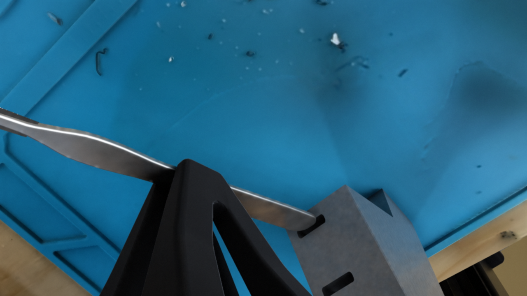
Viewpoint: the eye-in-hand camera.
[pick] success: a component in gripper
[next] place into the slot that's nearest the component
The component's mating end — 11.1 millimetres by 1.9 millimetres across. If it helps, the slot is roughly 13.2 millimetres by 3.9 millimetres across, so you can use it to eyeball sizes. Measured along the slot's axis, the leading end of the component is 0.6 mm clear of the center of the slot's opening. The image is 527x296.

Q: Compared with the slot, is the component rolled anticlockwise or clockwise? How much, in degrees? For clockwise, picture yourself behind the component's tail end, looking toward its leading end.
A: 3.1 degrees clockwise
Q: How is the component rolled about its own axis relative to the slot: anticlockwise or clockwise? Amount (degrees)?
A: 3.1 degrees clockwise
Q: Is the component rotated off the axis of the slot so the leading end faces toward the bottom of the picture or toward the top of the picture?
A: up
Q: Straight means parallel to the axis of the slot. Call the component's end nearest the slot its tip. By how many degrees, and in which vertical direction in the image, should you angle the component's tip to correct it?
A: 4.1° down
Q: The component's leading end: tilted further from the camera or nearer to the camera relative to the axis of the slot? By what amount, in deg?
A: 0.6 degrees nearer
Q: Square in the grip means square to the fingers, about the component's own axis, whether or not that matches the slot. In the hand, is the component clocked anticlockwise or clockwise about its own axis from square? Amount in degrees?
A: 1.4 degrees anticlockwise
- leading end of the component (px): (310, 225)
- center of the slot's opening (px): (311, 226)
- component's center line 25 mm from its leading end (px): (271, 211)
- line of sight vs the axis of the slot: 33.6 degrees
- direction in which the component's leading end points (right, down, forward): [0.62, 0.31, 0.72]
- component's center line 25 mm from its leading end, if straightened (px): (274, 207)
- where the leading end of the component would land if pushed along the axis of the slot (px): (311, 225)
